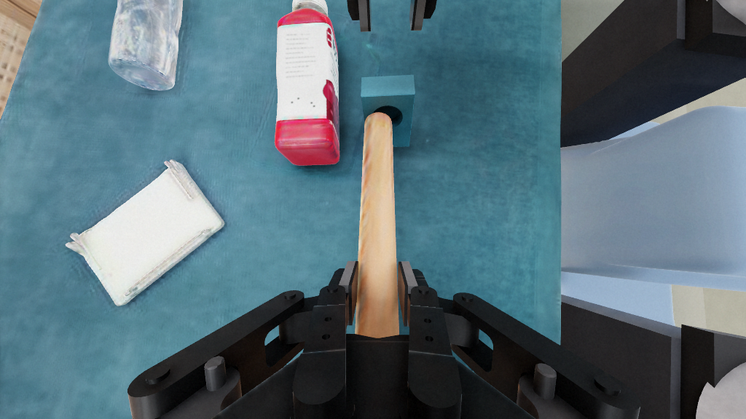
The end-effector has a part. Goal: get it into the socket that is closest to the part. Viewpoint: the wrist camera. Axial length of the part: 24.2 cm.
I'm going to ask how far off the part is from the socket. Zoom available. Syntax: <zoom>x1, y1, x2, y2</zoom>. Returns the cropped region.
<zoom>280, 80, 440, 240</zoom>
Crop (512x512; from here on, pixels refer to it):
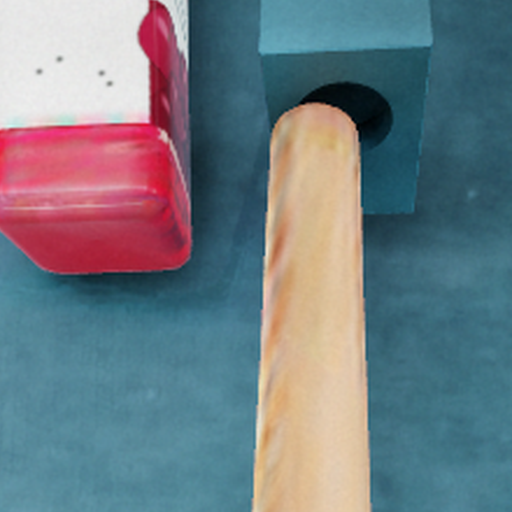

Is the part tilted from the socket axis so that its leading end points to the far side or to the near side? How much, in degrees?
Far side, 6°

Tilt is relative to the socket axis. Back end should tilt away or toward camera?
away

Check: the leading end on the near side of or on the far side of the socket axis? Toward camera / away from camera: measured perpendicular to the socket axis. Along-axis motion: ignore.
Far side

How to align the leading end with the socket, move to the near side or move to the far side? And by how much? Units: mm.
Near side, 3.7 mm

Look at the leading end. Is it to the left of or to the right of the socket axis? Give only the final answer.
Left

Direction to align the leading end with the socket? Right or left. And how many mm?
Right, 8.3 mm
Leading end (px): [314, 137]
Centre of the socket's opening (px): [342, 122]
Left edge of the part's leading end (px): [271, 138]
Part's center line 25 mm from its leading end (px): [314, 198]
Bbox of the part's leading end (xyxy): [271, 100, 358, 170]
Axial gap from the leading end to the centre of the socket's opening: 2.2 mm
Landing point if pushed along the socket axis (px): [314, 132]
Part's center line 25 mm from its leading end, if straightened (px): [314, 205]
